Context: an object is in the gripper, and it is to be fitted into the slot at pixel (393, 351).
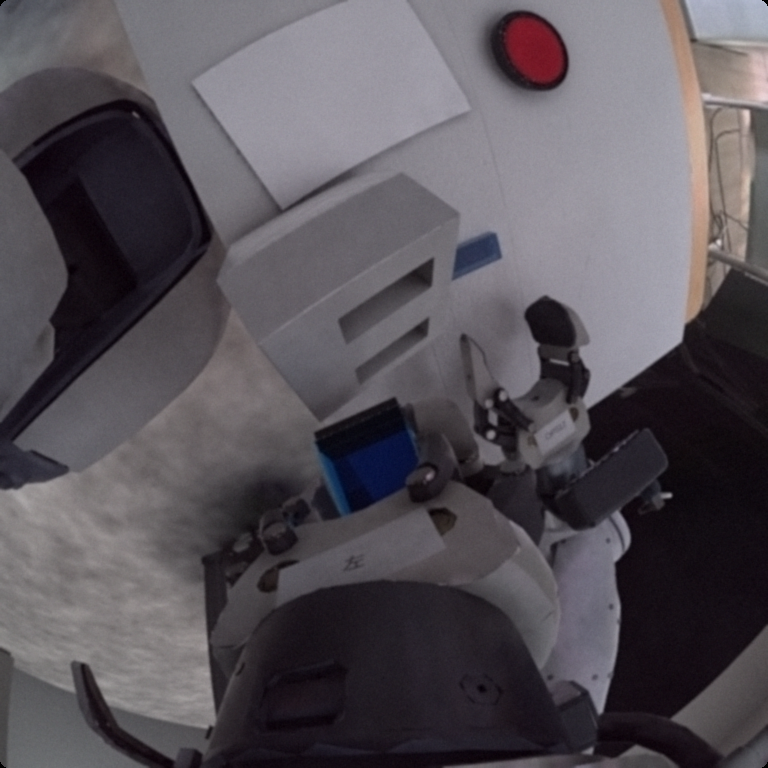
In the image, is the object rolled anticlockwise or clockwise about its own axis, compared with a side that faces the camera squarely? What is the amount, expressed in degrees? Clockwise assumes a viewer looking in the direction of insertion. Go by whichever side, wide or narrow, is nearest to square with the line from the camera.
7.1° anticlockwise

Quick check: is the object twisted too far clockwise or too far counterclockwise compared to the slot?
counterclockwise

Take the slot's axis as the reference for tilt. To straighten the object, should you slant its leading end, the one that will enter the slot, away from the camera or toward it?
toward

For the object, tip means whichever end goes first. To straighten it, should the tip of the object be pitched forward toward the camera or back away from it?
The tip should be pitched forward toward the camera.

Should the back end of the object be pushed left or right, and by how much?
Right, 14.1°

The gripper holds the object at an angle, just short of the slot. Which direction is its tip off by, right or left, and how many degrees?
Right, 14.1 degrees
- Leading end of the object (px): (358, 420)
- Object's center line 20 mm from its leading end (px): (370, 452)
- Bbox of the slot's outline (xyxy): [354, 316, 429, 385]
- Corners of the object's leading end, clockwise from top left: (312, 431), (394, 395), (401, 409), (324, 442)
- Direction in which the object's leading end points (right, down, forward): [-0.34, -0.78, 0.52]
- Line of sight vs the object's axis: 62.3°
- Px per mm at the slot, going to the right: 1.8
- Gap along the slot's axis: 18 mm
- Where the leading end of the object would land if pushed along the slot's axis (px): (339, 395)
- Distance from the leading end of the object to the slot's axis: 39 mm
